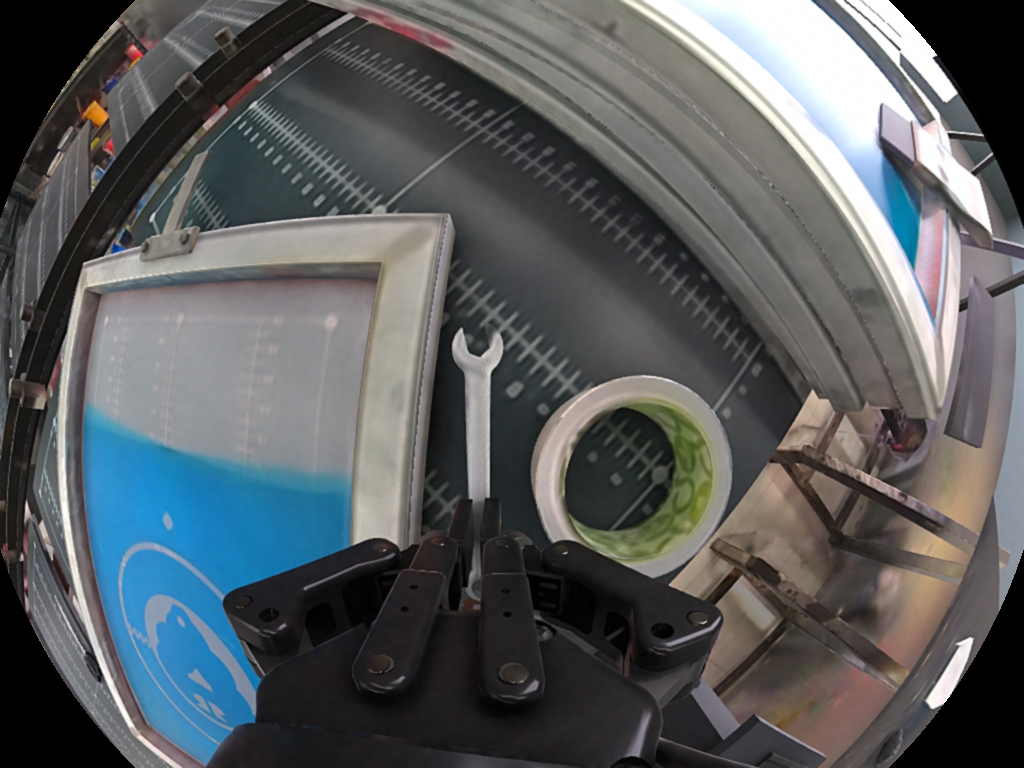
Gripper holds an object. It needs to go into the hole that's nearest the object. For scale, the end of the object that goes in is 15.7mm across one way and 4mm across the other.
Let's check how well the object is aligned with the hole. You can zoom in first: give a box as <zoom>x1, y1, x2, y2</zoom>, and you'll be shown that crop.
<zoom>390, 490, 570, 670</zoom>
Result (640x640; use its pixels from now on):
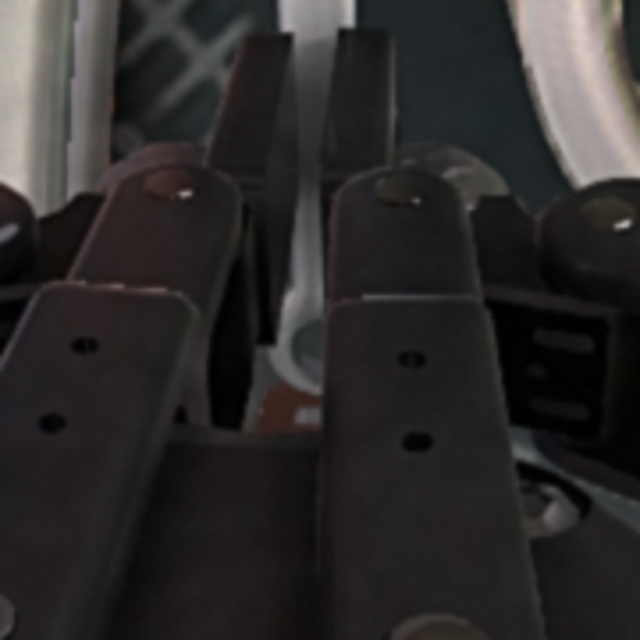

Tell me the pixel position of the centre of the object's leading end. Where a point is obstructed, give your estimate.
(327, 386)

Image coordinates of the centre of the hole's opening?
(358, 416)

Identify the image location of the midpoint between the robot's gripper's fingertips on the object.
(320, 103)

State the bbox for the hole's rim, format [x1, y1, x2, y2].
[301, 408, 415, 424]

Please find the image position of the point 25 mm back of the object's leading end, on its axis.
(322, 238)

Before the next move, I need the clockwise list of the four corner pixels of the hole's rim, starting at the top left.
(304, 408), (415, 410), (414, 424), (301, 423)

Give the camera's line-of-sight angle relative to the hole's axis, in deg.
61 deg

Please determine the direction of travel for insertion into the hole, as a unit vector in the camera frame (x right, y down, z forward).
[0.01, 0.99, -0.10]

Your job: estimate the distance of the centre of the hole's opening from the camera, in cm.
20.6 cm

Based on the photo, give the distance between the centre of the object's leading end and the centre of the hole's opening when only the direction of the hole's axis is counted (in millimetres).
10.8 mm

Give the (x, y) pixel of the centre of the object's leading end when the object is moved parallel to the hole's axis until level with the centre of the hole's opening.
(330, 451)

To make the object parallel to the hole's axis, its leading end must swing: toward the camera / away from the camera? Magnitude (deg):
Toward, 10 deg

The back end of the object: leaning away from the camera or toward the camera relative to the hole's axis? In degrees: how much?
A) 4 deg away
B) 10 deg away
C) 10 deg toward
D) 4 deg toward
C

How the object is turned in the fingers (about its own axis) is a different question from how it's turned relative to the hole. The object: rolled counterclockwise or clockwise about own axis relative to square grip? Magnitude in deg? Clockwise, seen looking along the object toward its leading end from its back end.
Counterclockwise, 2 deg

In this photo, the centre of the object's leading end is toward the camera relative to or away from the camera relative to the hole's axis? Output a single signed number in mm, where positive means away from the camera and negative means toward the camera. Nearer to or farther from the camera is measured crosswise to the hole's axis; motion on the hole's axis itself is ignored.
-10.6
